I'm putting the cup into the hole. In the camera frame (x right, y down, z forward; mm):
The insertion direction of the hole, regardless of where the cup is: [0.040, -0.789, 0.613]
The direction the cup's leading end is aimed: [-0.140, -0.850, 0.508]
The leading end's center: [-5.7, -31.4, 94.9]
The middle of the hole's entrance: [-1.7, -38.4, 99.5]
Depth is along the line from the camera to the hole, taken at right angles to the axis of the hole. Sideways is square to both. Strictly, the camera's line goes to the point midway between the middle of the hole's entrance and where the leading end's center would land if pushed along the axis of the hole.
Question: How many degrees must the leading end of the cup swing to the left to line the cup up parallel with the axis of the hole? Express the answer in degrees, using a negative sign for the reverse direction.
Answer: -11
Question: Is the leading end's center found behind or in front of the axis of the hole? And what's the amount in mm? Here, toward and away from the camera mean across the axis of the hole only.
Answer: behind, 1.1 mm
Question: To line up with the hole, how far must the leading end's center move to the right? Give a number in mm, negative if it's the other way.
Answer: +3.6
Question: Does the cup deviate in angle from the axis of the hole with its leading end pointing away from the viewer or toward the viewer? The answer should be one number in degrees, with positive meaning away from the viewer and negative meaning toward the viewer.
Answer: -6
